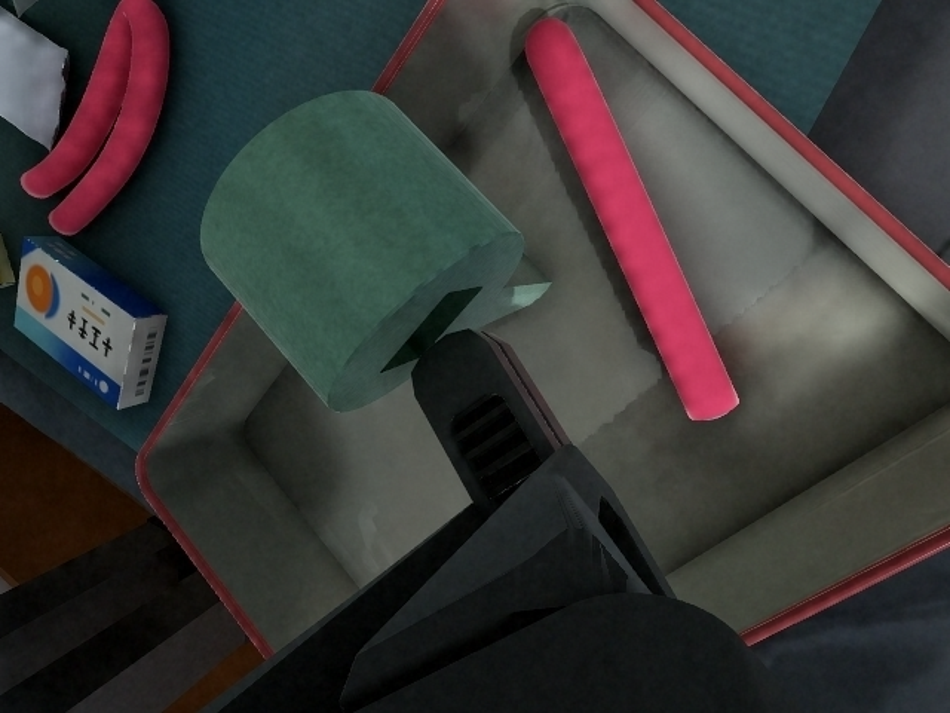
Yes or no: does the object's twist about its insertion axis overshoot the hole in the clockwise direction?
Yes
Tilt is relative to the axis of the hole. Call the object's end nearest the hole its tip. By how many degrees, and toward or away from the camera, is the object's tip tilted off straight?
7 degrees, away from the camera.
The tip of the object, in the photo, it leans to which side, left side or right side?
right
